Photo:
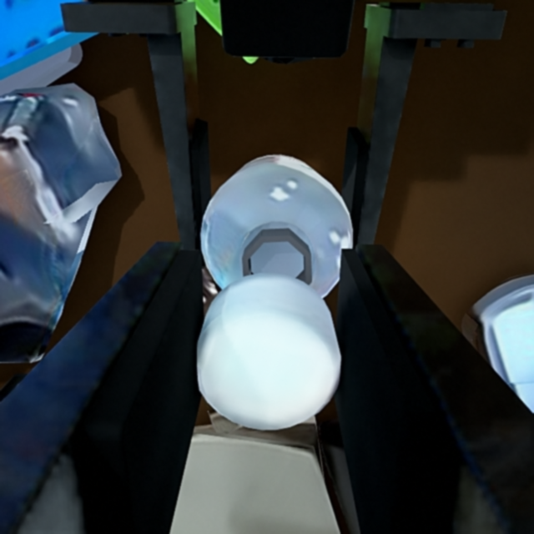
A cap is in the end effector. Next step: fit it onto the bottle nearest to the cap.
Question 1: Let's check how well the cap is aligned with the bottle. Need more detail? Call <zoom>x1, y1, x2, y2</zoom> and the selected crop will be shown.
<zoom>140, 150, 430, 440</zoom>
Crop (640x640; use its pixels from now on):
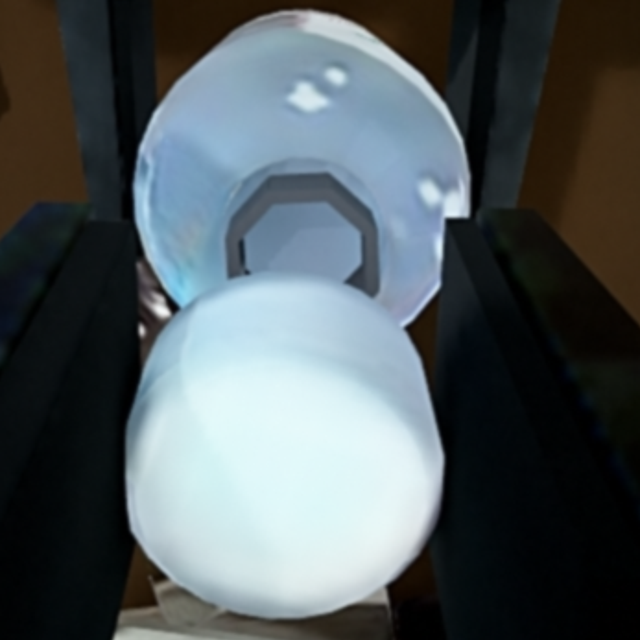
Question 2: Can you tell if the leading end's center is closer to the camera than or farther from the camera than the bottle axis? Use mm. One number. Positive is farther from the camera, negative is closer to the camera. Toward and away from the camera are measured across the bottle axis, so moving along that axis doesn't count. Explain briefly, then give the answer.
Leading end at [283, 404], bottle at [303, 265]
Gap along the axis ≈ 32.0 mm
Pushed straight on, it lands at [286, 284]
Its miss has a component of 18.3 px farther from the camera
Scale that way ≈ 9.11 px/mm
Offset = 18.3 / 9.11 = 2.0 mm
Final answer: 2.0
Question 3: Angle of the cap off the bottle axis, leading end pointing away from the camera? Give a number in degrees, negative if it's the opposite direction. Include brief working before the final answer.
Leading end at [283, 404]
10 mm back along its center line: [281, 473]
If it were straight, that would be at [282, 463]
The difference has a component of 10.6 px farther from the camera
At about 13.5 px/mm, that's 10.6 / 13.5 = 0.8 mm
Its back end leans asin(0.8 / 10) = 5° that way, so its leading end points closer to the camera
Final answer: -5
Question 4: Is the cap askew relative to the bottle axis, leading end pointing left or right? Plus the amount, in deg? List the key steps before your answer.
Leading end at [283, 404]
10 mm back along its center line: [281, 473]
If it were straight, that would be at [282, 463]
The difference has a component of 1.5 px left
At about 14.8 px/mm, that's 1.5 / 14.8 = 0.1 mm
Its back end leans asin(0.1 / 10) = 1° that way, so its leading end points right
Final answer: Right, 1 degree
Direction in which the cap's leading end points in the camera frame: [0.02, -0.34, 0.94]
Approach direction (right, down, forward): [0.01, -0.26, 0.96]
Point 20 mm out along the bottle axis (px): [305, 328]
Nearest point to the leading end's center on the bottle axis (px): [307, 379]
